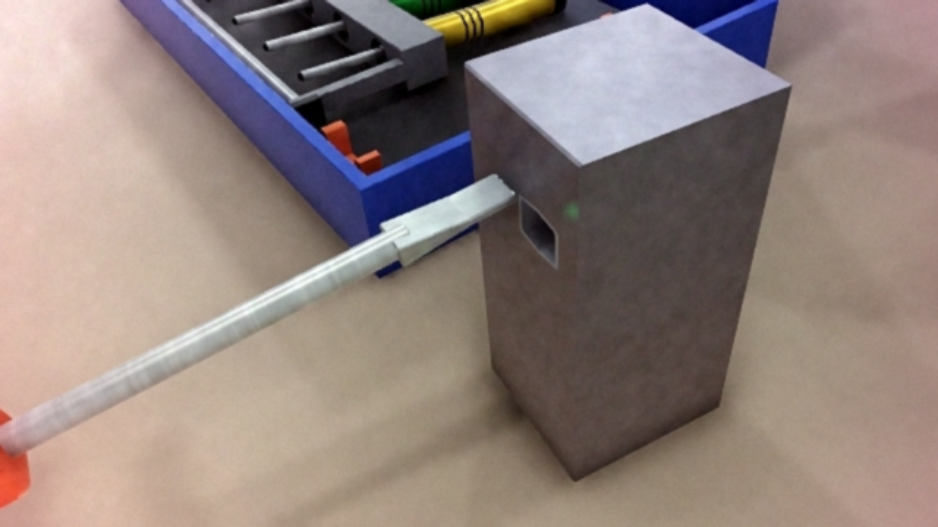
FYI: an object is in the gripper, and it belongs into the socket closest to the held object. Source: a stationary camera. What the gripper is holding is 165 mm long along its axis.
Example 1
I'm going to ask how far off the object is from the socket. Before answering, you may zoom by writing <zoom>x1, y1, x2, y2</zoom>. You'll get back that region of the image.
<zoom>390, 50, 660, 320</zoom>
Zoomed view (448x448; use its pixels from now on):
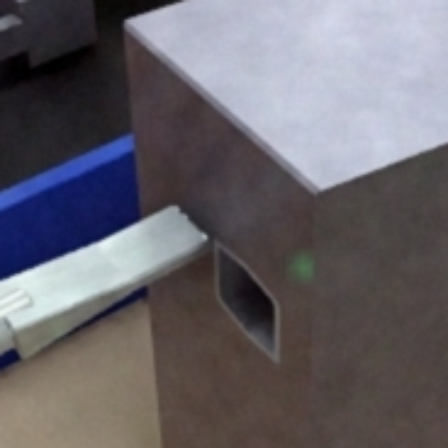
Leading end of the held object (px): (193, 226)
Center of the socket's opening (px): (245, 300)
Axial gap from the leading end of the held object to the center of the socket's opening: 1 mm
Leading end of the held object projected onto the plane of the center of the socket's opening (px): (198, 224)
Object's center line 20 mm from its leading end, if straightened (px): (42, 283)

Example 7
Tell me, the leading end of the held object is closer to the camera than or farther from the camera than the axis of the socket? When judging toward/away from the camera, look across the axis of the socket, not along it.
Farther

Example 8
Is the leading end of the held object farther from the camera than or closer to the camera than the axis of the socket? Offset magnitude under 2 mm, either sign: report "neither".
Farther

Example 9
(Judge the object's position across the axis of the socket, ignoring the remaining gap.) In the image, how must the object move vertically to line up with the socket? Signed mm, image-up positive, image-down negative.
-10 mm

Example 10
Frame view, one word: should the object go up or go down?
down

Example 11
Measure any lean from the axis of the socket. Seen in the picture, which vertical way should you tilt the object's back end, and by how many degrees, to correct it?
Up, 5.9°

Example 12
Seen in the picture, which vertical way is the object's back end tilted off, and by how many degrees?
Down, 5.9°
